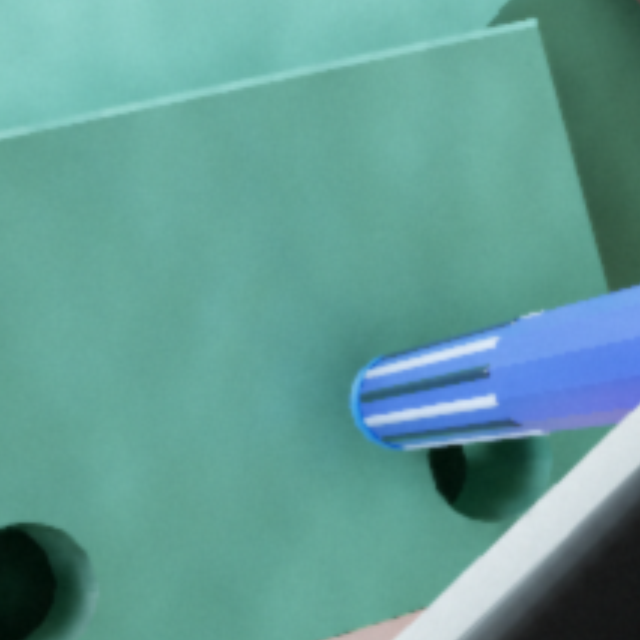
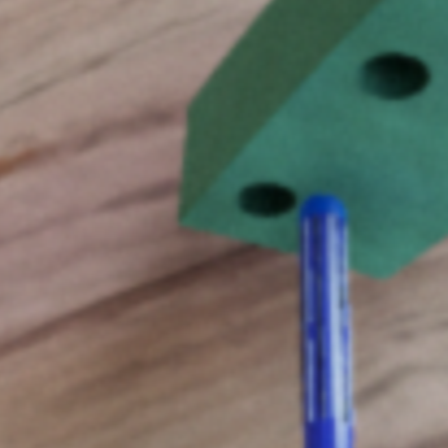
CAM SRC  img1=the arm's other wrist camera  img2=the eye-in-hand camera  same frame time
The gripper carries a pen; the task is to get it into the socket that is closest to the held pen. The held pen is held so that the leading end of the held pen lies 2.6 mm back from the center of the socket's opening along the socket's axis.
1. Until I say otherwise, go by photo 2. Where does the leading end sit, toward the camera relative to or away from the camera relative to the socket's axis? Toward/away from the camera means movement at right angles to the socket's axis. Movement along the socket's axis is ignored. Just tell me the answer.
Toward
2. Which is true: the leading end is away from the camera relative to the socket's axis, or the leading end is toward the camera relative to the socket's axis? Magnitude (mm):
Toward, 3 mm
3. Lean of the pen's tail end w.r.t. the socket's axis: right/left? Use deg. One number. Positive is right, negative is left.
+1
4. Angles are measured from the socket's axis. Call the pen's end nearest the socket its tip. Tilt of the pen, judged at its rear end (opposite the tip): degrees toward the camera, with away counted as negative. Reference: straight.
2°
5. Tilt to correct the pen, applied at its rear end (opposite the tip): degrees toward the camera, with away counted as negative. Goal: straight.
-2°
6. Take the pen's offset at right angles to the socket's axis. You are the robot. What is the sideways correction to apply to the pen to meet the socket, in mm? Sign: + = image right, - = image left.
-8 mm
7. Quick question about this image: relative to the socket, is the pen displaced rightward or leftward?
It's displaced rightward.
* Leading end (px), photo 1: (393, 402)
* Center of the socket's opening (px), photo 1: (490, 457)
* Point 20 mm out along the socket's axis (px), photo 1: (587, 447)
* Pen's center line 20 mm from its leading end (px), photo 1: (466, 387)
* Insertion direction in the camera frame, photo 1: [-0.40, 0.05, 0.92]
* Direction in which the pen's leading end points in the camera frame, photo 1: [-0.36, 0.04, 0.93]
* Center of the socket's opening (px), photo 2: (265, 200)
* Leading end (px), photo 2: (321, 203)
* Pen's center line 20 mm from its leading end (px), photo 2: (324, 317)
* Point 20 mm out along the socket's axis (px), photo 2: (262, 314)
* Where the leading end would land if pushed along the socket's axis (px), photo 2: (321, 189)
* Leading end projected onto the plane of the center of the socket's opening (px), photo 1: (383, 404)
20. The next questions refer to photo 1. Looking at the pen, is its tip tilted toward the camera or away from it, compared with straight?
away
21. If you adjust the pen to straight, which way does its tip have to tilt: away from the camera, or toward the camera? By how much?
Toward the camera, 3 degrees
